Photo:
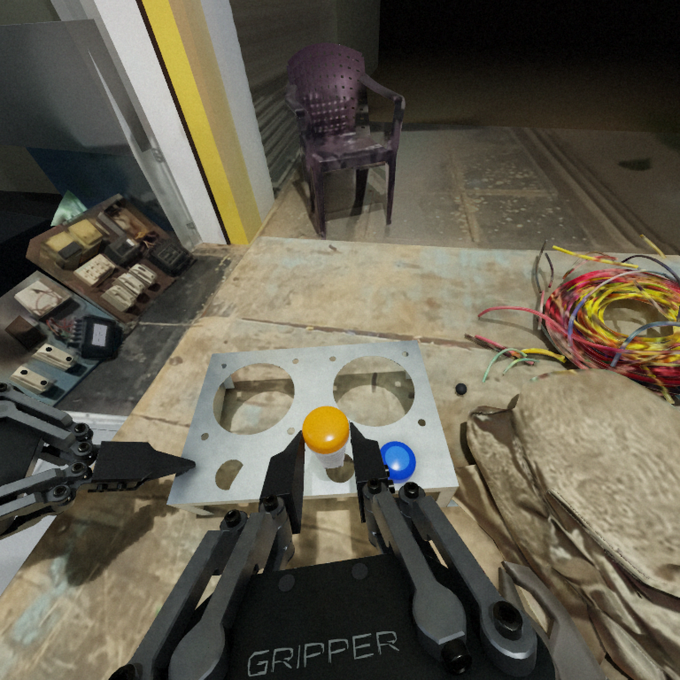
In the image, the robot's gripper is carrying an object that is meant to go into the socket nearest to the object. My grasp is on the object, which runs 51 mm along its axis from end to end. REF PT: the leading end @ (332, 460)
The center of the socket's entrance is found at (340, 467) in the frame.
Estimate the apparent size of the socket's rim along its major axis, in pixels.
31 px

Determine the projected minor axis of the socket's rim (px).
29 px

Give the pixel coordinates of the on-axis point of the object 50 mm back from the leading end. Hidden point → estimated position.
(324, 423)

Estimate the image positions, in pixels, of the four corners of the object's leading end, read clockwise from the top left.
(322, 453), (342, 451), (343, 467), (323, 470)

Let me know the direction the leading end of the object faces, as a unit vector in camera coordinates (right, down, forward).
[0.08, 0.71, 0.70]

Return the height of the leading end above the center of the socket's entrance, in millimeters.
18.3 mm

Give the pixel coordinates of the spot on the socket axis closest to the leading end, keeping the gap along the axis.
(338, 458)

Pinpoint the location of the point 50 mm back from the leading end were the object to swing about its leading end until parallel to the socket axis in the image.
(326, 430)

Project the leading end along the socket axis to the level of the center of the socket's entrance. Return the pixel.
(334, 469)

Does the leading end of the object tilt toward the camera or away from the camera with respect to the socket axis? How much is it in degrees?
toward, 5°

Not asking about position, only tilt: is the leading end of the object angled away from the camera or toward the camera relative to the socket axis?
toward

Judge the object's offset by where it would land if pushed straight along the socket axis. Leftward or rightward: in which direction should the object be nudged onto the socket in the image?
Rightward

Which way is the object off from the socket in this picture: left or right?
left

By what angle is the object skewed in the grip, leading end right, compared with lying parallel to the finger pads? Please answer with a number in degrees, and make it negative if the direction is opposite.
0
